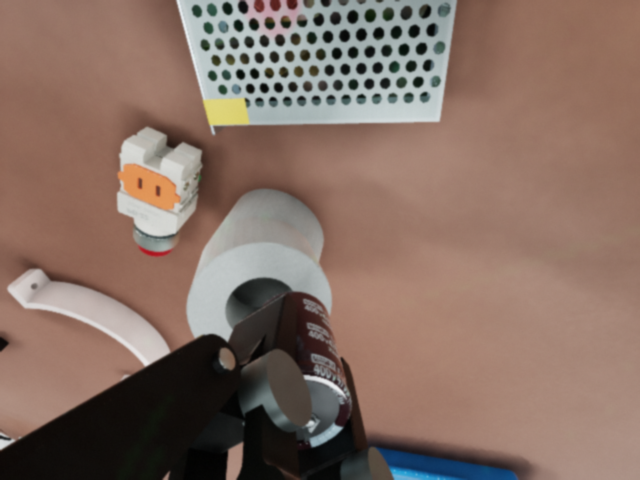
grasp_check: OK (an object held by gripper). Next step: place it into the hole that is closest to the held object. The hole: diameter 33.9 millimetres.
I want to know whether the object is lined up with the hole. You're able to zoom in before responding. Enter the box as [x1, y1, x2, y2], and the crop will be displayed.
[160, 210, 390, 440]
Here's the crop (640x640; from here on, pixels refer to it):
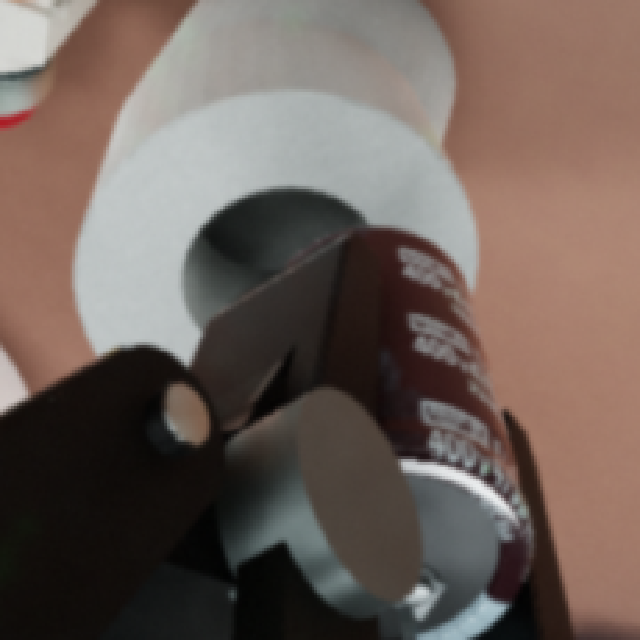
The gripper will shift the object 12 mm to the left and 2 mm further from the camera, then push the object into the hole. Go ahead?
No. Tilt the object's tail end 5° to the right, pivoting on its leading end. Then make that move, and slide it straight in.
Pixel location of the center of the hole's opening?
(285, 278)
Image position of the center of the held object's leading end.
(369, 313)
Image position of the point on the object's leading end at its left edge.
(265, 328)
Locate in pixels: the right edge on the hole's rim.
(384, 260)
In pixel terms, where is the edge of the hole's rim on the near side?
(270, 189)
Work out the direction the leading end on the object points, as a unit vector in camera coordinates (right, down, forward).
[-0.12, -0.35, 0.93]
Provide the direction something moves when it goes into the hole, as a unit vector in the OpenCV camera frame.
[-0.20, -0.34, 0.92]
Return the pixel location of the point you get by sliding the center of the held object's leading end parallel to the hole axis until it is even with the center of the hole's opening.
(356, 257)
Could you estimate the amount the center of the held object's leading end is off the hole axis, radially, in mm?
12 mm
